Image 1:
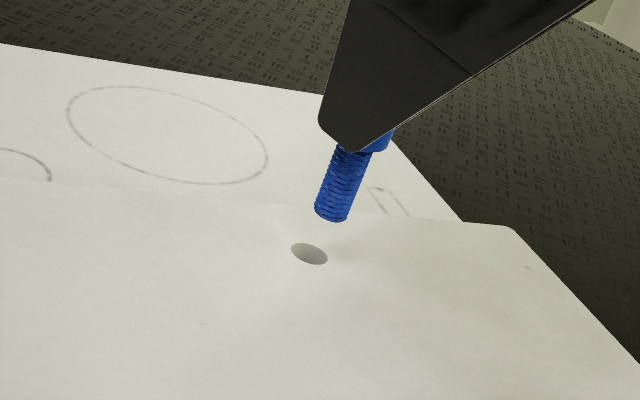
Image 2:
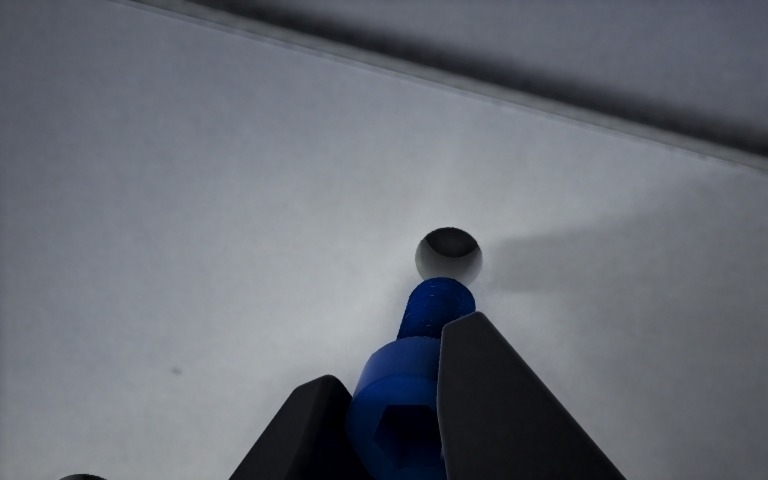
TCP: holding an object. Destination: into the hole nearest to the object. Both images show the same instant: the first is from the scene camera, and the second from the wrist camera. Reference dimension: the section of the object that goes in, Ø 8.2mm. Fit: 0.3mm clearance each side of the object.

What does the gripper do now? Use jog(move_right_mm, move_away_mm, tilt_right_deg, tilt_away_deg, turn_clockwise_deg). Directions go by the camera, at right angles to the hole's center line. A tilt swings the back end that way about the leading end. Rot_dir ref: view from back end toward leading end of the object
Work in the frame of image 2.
jog(-0.1, -1.7, 2, -4, 0)
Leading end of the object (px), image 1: (329, 211)
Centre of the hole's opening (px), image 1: (309, 253)
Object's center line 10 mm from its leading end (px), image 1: (344, 175)
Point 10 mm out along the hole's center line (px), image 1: (322, 217)
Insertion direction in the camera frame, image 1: [-0.31, 0.85, 0.43]
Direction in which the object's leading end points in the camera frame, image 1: [-0.31, 0.81, 0.49]
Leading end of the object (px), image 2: (442, 305)
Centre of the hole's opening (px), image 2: (448, 259)
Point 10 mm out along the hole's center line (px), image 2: (444, 285)
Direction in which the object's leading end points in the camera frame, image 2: [0.16, -0.36, 0.92]
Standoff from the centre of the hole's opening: 12.6 mm
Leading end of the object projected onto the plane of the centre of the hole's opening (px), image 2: (447, 271)
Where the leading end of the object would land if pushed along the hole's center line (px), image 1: (313, 257)
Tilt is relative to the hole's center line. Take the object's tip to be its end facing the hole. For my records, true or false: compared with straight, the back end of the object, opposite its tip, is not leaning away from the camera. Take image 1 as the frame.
True
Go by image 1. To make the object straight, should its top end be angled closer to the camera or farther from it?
It should be angled farther from the camera.
